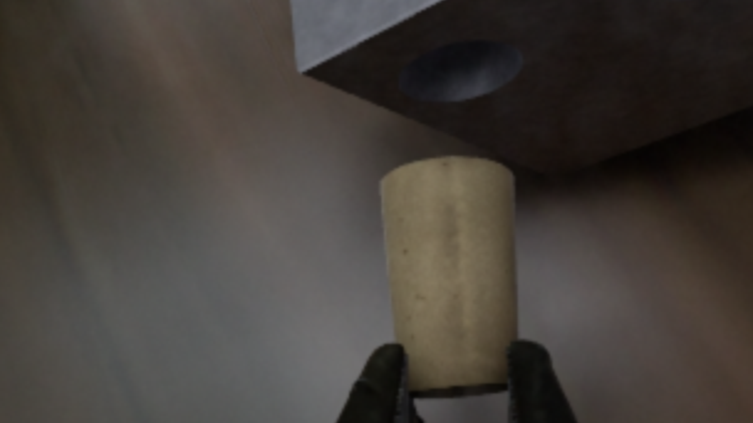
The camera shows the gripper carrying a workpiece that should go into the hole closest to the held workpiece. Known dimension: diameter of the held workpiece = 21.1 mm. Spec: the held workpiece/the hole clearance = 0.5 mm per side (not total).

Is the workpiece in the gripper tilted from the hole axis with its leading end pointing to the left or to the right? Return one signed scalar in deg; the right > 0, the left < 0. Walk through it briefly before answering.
Leading end at [447, 182]
30 mm back along its center line: [459, 389]
If it were straight, that would be at [485, 386]
The difference has a component of 25.2 px to the left
At about 7.29 px/mm, that's 25.2 / 7.29 = 3.5 mm
Its back end leans asin(3.5 / 30) = 7° that way, so its leading end points to the right
Final answer: 7
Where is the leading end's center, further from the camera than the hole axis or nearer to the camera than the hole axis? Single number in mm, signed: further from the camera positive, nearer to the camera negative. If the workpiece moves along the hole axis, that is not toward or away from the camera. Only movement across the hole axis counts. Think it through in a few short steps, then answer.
Leading end at [447, 182], hole at [461, 73]
Gap along the axis ≈ 19.4 mm
Pushed straight in, it lands at [426, 75]
Its miss has a component of 5.2 px nearer to the camera
Scale that way ≈ 2.62 px/mm
Offset = 5.2 / 2.62 = 2.0 mm
Final answer: -2.0
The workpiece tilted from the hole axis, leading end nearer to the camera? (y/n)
no
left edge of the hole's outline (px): [398, 86]
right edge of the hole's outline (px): [523, 61]
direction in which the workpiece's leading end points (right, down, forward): [-0.08, -0.86, 0.50]
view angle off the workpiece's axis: 69°
